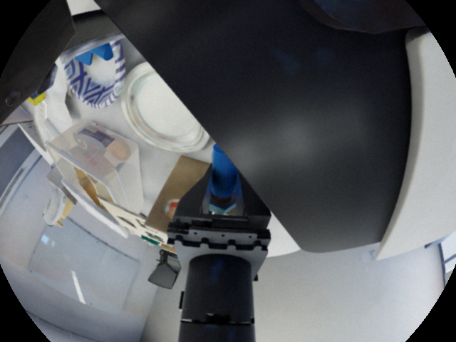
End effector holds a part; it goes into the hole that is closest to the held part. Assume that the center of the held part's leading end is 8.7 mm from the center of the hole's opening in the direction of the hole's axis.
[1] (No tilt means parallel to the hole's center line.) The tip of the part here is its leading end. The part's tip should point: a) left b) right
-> a

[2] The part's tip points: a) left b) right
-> b

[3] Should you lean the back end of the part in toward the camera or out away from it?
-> toward
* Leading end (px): (223, 190)
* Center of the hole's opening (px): (221, 192)
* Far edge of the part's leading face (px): (226, 183)
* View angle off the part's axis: 49°
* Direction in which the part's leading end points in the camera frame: [-0.08, 0.82, 0.56]
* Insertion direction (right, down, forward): [-0.23, 0.61, 0.76]
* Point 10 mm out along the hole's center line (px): (223, 188)
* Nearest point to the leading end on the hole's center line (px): (223, 189)
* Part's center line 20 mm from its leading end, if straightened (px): (226, 181)
